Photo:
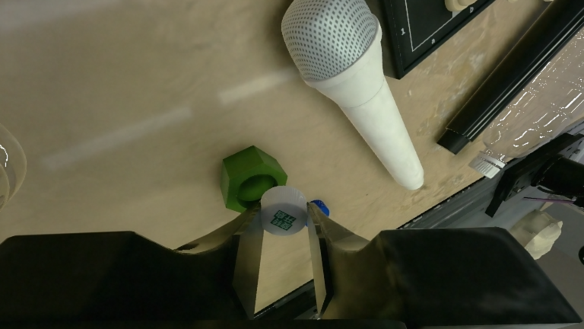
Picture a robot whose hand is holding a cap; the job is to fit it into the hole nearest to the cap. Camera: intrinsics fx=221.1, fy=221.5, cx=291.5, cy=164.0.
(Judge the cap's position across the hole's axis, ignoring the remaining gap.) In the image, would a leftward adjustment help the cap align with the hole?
Yes
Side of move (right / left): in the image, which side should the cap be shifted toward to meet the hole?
Left
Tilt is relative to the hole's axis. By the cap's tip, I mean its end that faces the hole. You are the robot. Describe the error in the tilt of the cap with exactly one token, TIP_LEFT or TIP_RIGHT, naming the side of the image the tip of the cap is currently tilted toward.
TIP_RIGHT
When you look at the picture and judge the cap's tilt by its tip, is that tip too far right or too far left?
The tip is too far right.
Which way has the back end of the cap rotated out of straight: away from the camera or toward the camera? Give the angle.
Toward the camera, 9°
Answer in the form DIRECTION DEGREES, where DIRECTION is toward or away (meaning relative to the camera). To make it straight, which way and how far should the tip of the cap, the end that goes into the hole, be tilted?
toward 9
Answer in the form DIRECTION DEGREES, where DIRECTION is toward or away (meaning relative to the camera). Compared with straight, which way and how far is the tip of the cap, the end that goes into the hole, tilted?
away 9
